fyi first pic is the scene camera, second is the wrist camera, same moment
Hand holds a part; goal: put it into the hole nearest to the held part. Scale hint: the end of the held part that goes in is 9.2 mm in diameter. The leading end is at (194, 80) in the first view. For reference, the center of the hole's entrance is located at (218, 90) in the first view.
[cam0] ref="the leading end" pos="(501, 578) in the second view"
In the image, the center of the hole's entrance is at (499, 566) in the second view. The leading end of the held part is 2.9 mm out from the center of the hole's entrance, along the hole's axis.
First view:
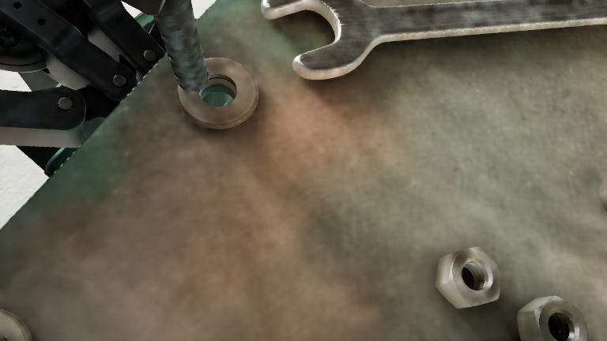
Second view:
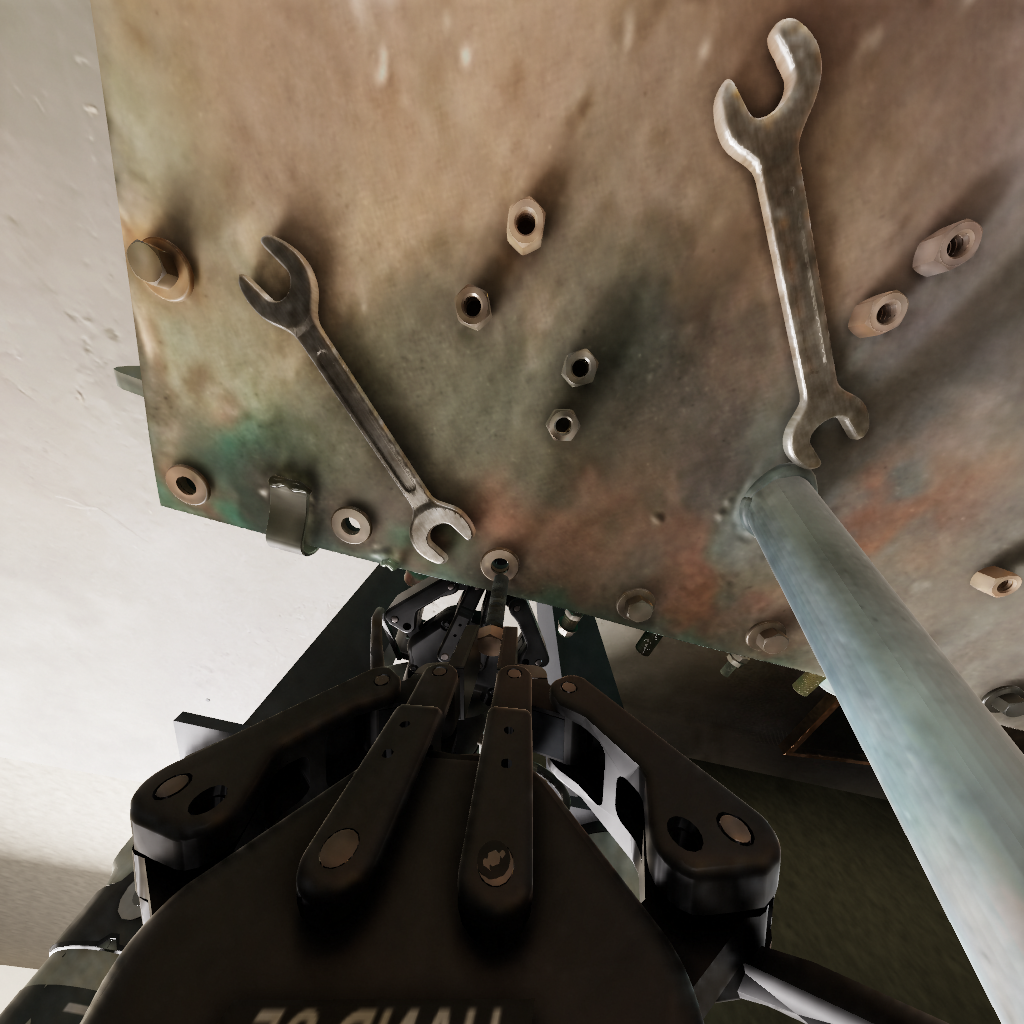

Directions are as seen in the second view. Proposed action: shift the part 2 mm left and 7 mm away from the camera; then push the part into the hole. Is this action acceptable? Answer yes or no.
No. That move goes the wrong way. Tilt the part's tail end 10° towards the camera, pivoting on its leading end. Move the part 2 mm left and 7 mm towards the camera. Then guide it straight in.
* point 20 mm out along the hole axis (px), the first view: (217, 49)
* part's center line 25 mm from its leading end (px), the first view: (173, 15)
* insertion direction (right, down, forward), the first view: [-0.17, 0.36, 0.92]
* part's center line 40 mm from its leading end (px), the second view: (492, 635)
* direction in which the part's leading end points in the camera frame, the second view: [0.08, -0.51, 0.86]
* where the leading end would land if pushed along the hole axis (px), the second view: (501, 576)
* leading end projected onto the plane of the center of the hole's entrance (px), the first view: (194, 85)
